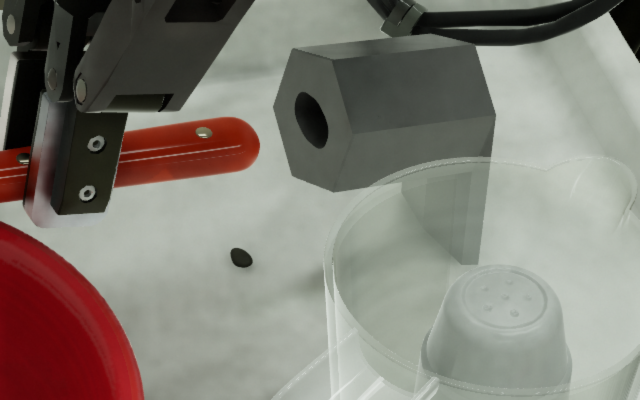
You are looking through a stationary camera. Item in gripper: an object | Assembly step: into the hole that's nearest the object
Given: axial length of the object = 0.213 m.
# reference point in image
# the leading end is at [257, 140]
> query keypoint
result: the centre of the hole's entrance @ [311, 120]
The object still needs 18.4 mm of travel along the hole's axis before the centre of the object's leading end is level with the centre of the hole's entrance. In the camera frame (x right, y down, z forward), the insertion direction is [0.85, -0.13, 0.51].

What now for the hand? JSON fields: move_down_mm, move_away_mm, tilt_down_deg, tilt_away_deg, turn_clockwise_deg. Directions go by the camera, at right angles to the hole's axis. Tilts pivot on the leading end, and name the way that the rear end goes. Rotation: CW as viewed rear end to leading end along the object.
{"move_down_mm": -3.6, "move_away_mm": 0.8, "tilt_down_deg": -1, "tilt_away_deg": -7, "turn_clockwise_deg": 0}
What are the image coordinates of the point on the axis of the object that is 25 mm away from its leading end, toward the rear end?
[171, 152]
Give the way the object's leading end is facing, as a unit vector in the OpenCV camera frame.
[0.90, -0.15, 0.40]
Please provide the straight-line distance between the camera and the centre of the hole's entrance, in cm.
51.4 cm
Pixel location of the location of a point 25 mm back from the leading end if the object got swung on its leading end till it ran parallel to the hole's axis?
[175, 151]
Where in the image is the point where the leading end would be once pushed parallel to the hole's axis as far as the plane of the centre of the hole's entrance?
[314, 132]
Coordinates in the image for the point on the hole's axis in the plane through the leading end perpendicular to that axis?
[254, 127]
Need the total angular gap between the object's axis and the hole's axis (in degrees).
7
